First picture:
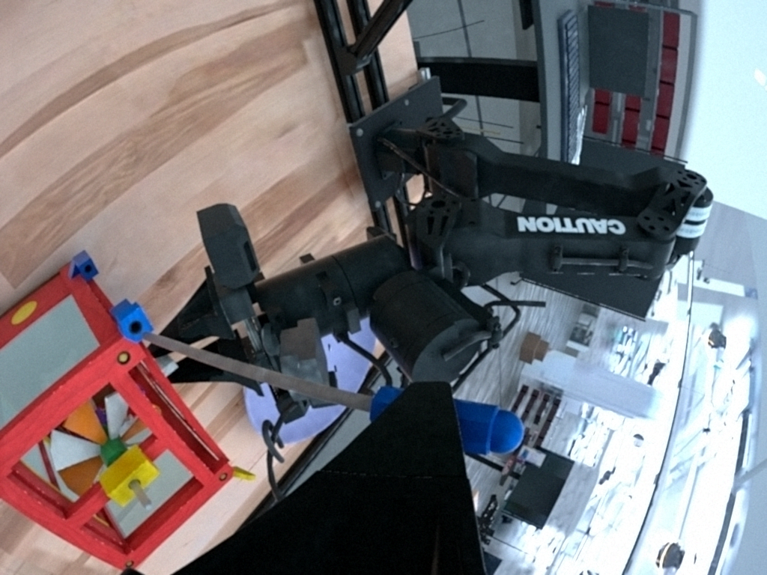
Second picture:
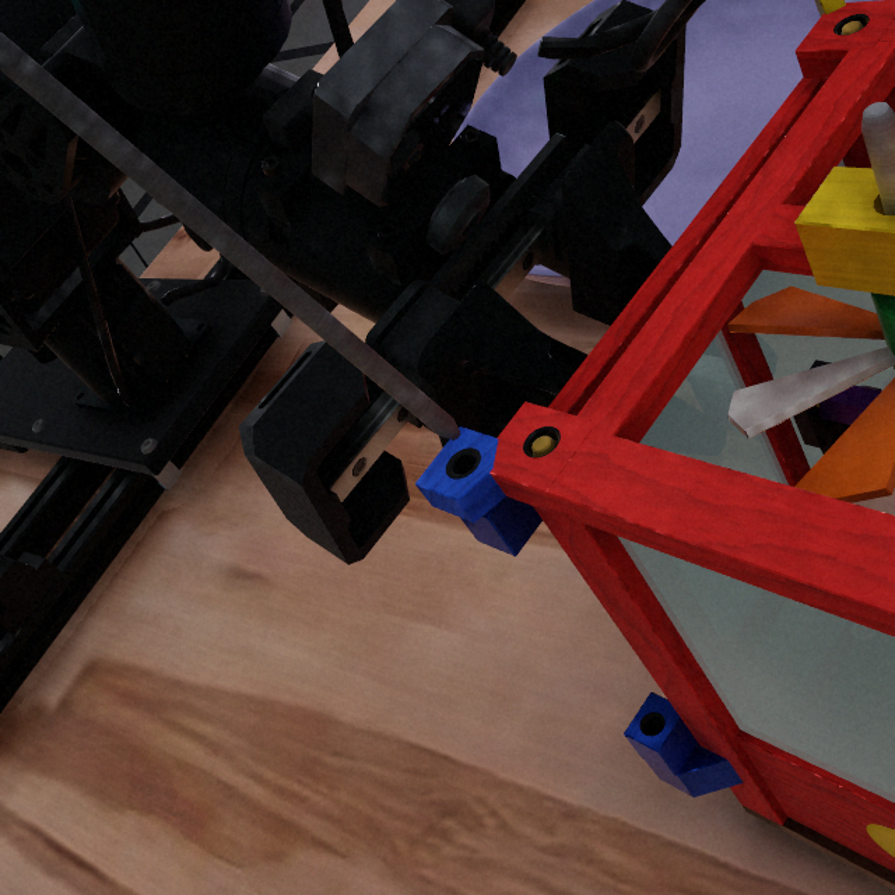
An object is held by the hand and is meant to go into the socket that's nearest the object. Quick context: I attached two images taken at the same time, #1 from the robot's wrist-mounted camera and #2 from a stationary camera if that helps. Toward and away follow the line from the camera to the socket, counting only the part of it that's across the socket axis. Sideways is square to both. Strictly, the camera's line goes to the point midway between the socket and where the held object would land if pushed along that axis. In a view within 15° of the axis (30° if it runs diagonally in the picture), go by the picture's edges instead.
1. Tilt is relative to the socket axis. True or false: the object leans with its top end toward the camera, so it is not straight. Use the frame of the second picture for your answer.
False
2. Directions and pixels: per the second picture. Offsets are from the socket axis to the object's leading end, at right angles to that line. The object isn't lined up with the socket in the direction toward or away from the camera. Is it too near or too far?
Too far
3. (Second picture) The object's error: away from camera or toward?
Away from the camera.
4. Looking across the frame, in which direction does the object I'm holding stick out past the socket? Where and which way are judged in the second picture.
To the right.
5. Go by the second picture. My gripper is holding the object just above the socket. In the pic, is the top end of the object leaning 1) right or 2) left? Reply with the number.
2
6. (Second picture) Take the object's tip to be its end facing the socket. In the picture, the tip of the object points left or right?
right
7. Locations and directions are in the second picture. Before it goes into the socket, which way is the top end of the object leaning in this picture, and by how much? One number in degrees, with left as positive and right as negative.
12°
